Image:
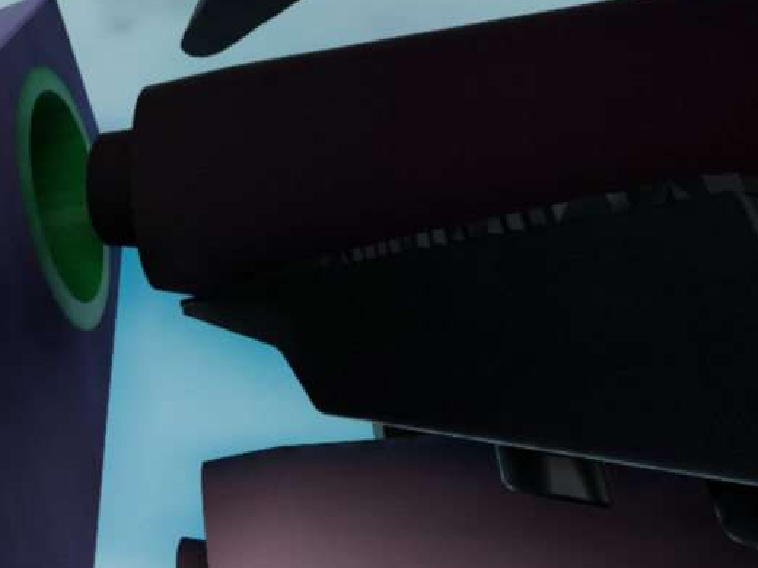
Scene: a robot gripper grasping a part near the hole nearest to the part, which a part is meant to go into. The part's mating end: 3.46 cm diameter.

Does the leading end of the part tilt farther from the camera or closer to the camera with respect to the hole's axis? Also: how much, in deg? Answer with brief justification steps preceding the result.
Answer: If it were straight, the part would be seen about 77° from end-on
It's seen about 73° from end-on
Its tail end leans 77 - 73 = 4° closer to the camera, so its leading end points farther from the camera
Final answer: farther, 4 deg

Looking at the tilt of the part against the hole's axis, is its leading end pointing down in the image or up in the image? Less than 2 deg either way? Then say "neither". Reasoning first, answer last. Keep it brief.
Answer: Leading end at (101, 188)
50 mm back along its center line: (505, 172)
If it were straight, that would be at (480, 118)
The difference has a component of 56.2 px down in the image
At about 8.14 px/mm, that's 56.2 / 8.14 = 6.9 mm
Its tail end leans asin(6.9 / 50) = 8° that way, so its leading end points up in the image
Final answer: up

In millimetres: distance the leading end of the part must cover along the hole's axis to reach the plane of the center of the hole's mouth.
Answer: 5.1 mm

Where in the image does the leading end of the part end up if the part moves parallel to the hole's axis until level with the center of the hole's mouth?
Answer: (73, 194)
